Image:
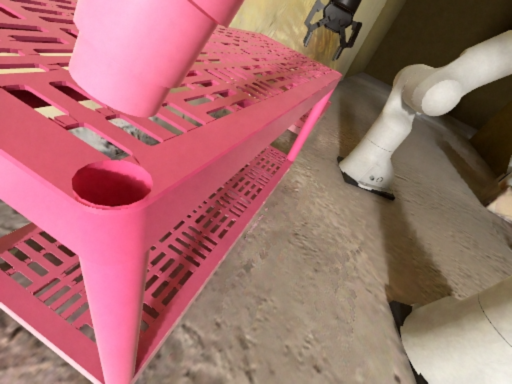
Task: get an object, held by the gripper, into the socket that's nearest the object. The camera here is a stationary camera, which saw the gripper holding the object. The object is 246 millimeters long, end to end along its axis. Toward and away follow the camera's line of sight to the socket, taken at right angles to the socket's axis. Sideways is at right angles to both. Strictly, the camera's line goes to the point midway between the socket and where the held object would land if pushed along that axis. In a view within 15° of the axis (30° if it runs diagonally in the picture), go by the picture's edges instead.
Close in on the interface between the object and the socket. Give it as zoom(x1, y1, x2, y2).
zoom(0, 0, 280, 280)
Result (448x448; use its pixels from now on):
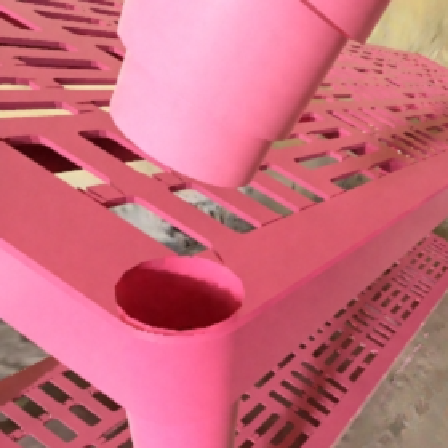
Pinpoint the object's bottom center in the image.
(189, 143)
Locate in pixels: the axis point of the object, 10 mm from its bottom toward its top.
(218, 78)
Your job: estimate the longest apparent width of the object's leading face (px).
162 px
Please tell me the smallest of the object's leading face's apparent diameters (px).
56 px
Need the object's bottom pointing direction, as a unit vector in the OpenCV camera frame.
[-0.63, 0.64, 0.44]
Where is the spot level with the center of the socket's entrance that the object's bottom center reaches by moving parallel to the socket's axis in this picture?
(191, 302)
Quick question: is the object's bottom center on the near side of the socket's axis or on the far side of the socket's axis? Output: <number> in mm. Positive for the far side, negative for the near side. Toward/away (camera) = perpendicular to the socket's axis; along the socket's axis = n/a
-3.4
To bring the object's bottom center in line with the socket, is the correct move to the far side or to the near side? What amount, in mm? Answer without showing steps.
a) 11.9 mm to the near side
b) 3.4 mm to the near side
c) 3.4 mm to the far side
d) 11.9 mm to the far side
c
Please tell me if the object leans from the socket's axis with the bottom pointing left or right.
left
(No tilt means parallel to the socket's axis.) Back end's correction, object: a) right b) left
b
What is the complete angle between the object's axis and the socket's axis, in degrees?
19.5°
